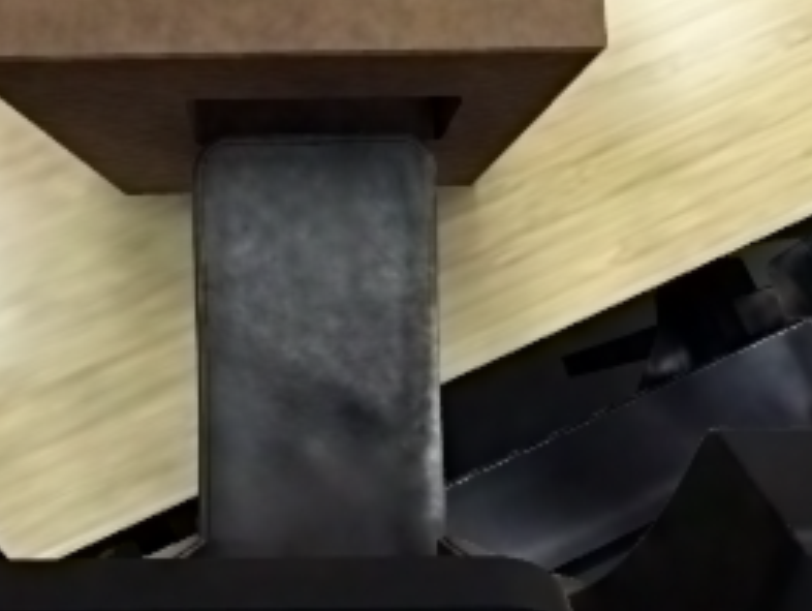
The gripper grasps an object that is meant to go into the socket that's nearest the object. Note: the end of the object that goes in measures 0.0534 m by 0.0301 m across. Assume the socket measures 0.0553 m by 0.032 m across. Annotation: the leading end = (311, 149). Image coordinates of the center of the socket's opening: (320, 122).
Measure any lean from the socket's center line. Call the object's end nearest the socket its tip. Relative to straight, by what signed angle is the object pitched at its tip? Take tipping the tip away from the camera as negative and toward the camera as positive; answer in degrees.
-3.3°
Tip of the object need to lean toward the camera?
Yes
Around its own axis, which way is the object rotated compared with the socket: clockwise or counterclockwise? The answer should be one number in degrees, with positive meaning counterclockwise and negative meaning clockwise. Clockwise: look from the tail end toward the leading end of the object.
0.2
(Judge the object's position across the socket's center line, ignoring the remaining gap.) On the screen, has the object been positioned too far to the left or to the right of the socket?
It has been positioned too far to the left.
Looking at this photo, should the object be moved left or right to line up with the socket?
It should be moved right.
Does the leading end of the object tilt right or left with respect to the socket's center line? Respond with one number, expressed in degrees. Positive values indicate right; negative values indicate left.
0.5
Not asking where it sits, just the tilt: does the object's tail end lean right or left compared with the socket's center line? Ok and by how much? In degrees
0.5° left
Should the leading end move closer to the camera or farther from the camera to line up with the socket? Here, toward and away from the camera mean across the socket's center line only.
closer
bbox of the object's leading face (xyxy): [216, 126, 411, 169]
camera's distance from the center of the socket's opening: 15.7 cm
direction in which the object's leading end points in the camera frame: [-0.04, -0.99, 0.16]
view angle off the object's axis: 72.0°
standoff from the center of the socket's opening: 1.6 mm
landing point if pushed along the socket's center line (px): (311, 142)
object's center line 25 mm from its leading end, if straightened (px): (315, 258)
